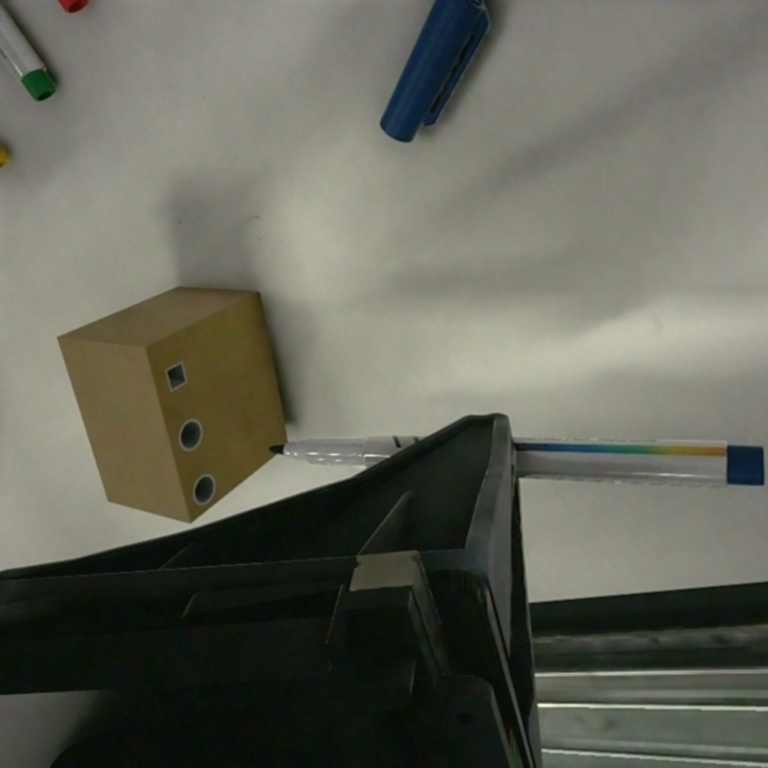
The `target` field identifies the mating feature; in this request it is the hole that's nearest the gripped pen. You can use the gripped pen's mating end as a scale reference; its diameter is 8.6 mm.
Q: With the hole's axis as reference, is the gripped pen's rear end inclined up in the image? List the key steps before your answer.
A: Leading end at [269, 449]
50 mm back along its center line: [414, 454]
If it were straight, that would be at [412, 476]
The difference has a component of 22.3 px up in the image
At about 3.61 px/mm, that's 22.3 / 3.61 = 6.2 mm
Its rear end leans asin(6.2 / 50) = 7° that way, so its leading end points down in the image
Answer: Yes
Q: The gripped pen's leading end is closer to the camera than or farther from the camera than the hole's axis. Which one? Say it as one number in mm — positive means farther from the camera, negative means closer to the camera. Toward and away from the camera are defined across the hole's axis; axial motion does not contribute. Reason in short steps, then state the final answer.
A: Leading end at [269, 449], hole at [190, 435]
Gap along the axis ≈ 34.8 mm
Pushed straight in, it lands at [186, 433]
Its miss has a component of 4.6 px closer to the camera
Scale that way ≈ 2.1 px/mm
Offset = 4.6 / 2.1 = 2.2 mm
Answer: -2.2
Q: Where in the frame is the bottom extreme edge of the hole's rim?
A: [187, 448]
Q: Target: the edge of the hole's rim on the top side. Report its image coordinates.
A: [193, 421]
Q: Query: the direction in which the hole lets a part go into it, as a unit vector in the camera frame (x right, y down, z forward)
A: [-0.87, -0.11, 0.48]
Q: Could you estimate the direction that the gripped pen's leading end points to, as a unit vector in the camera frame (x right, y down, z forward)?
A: [-0.88, 0.02, 0.47]
